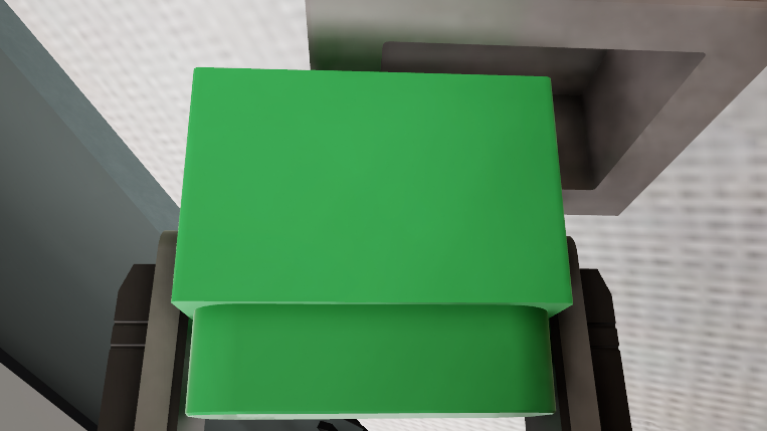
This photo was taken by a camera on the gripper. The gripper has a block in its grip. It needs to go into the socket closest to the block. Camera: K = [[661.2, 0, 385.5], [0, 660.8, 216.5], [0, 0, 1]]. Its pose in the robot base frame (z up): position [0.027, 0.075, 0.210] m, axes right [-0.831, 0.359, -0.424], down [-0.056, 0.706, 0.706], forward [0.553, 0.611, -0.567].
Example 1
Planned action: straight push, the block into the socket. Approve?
Not yet. Swing the block's rear end 4° closer to the camera, pivoting on its leading end. Move the block 31.8 mm right and 12.0 mm farther from the camera. Then guide it straight in.
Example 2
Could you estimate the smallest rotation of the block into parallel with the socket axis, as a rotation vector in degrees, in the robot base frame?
[4, -1, 2]
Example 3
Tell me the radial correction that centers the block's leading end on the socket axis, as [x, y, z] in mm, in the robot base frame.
[-22.9, 19.1, -16.2]
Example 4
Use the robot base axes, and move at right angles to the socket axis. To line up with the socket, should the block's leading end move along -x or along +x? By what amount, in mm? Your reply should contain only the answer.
22.9 mm -x
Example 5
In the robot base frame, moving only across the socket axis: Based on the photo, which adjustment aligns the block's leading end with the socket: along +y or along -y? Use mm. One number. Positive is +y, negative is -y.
19.1
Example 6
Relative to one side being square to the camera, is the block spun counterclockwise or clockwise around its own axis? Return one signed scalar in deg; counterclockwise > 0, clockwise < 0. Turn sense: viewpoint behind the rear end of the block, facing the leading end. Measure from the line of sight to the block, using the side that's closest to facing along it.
-2
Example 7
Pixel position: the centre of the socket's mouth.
[509, 130]
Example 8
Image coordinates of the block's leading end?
[368, 147]
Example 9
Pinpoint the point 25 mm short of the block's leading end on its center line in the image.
[368, 259]
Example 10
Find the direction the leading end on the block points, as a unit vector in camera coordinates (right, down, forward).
[-0.01, -0.95, 0.32]
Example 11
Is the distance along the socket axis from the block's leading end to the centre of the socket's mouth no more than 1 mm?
no
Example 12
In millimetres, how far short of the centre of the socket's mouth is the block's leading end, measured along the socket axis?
9.2 mm
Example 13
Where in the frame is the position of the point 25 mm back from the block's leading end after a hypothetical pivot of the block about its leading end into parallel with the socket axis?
[367, 256]
